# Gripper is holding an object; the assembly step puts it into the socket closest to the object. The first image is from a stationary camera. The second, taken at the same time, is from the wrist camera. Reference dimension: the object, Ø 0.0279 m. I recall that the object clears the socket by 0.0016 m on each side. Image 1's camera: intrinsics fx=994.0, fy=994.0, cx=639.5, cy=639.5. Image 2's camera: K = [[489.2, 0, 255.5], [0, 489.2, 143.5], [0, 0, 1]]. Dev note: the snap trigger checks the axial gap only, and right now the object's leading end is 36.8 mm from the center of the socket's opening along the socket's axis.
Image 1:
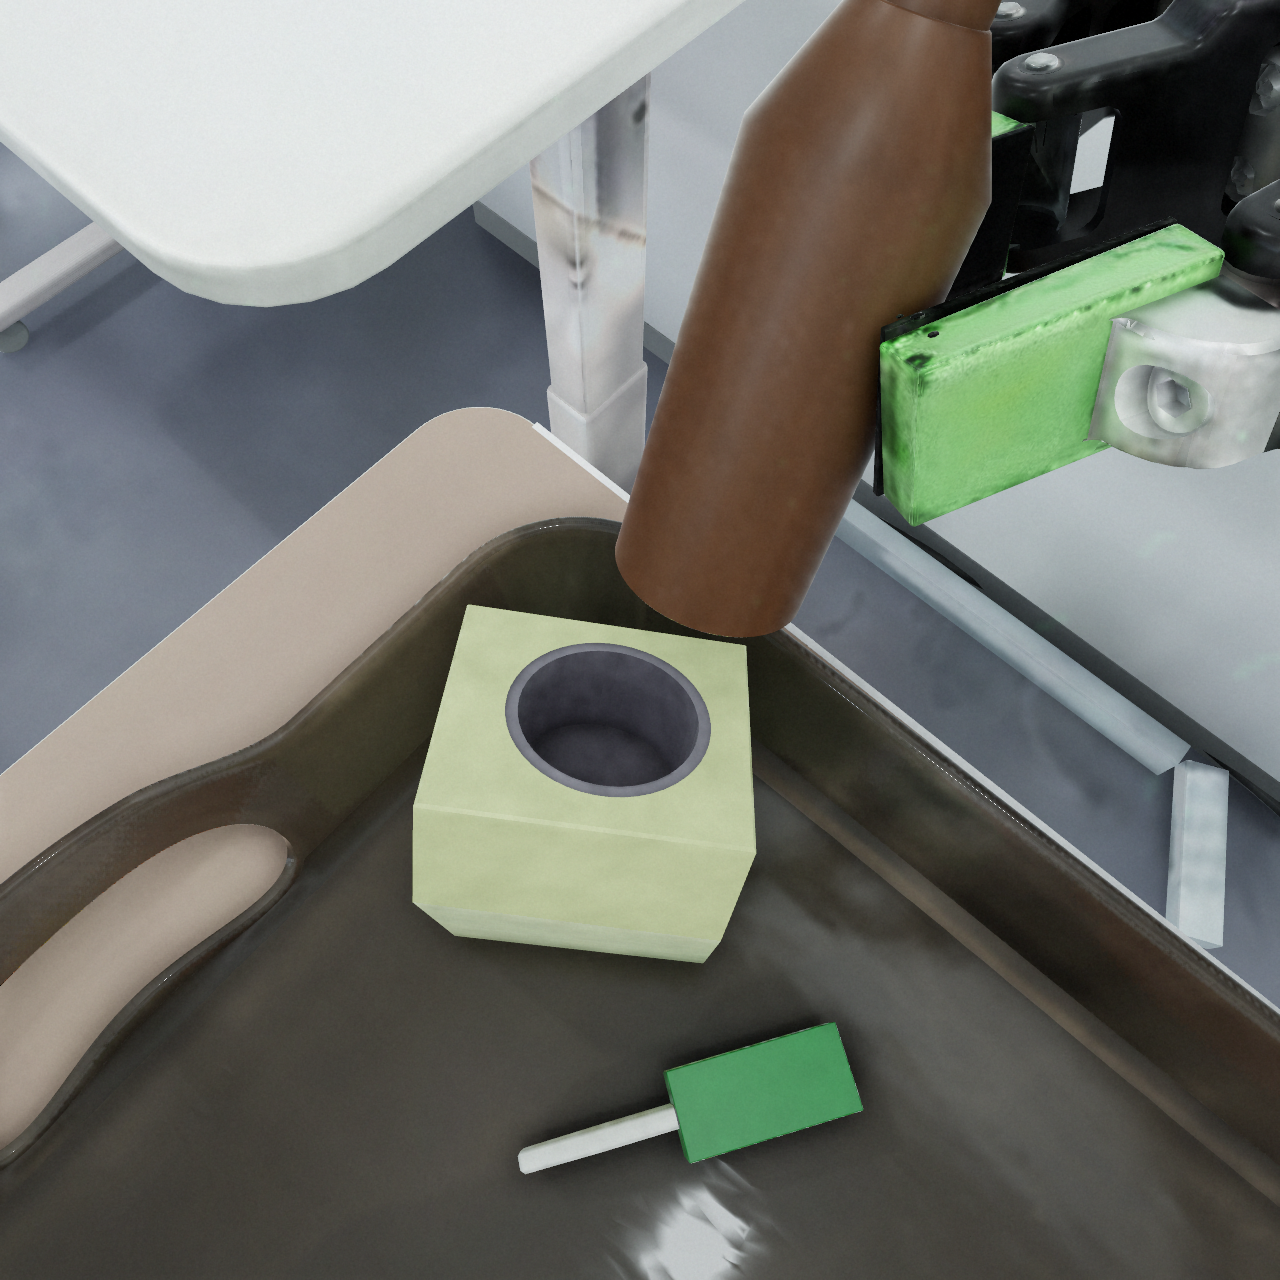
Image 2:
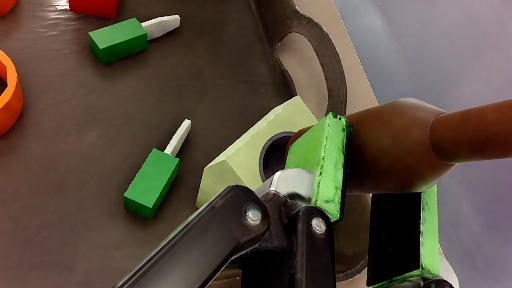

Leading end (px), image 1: [708, 572]
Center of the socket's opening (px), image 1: [609, 714]
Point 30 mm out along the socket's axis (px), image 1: [636, 580]
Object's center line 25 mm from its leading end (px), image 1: [766, 422]
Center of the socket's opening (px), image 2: [291, 167]
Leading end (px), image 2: [315, 160]
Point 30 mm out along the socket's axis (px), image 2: [326, 156]
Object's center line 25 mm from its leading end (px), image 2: [350, 154]
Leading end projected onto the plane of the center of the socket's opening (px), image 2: [273, 173]
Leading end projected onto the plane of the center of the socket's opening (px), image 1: [664, 740]

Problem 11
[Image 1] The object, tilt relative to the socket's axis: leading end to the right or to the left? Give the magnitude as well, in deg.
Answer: 5° left

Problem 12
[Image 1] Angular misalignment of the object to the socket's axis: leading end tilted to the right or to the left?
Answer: Left

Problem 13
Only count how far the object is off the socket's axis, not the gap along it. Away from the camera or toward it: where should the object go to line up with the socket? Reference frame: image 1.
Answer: Away from it

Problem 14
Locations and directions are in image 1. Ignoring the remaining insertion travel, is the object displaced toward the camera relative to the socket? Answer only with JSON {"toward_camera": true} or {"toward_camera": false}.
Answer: {"toward_camera": true}

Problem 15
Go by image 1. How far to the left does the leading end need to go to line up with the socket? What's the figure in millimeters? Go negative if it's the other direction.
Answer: 10.2

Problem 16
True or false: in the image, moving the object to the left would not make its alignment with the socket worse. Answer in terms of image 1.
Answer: True

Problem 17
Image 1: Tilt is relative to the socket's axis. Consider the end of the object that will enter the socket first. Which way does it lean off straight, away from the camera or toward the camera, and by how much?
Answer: Toward the camera, 2°

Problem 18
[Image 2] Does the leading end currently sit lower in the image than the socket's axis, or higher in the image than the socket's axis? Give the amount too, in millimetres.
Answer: 0.1 mm lower
